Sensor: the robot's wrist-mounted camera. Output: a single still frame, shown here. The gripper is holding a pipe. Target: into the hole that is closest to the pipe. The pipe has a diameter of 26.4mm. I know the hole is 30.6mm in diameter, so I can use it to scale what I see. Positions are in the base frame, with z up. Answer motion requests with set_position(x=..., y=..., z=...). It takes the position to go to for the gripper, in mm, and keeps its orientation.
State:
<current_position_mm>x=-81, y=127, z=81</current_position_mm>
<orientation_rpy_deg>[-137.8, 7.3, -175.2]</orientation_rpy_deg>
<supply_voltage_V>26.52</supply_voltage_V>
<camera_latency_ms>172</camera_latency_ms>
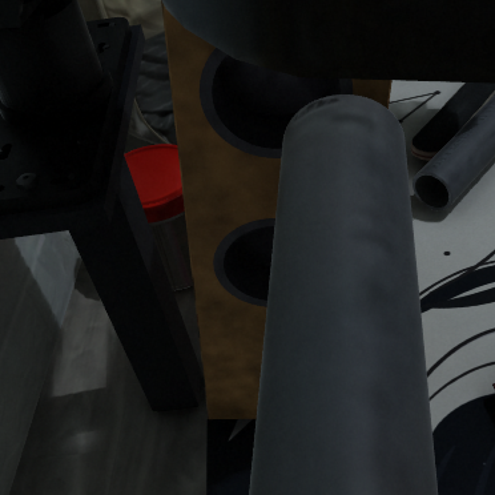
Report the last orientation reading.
[-137.8, 7.3, -175.2]
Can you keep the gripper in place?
set_position(x=-81, y=127, z=81)
